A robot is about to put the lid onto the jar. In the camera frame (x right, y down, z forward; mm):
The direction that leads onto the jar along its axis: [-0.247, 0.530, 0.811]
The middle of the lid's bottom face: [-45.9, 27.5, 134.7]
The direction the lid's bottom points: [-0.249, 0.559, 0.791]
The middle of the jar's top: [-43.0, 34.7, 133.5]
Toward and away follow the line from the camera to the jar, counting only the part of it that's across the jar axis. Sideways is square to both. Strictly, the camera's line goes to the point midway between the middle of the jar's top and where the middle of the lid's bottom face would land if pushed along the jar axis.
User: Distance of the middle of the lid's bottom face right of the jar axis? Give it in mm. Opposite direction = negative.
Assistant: -2
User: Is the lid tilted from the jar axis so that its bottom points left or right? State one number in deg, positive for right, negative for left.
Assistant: -1
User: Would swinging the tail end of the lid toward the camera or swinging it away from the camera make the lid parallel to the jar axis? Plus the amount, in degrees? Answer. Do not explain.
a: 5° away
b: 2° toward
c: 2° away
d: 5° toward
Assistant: b
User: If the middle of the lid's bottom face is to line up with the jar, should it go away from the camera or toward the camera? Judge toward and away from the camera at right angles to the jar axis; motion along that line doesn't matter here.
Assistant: toward
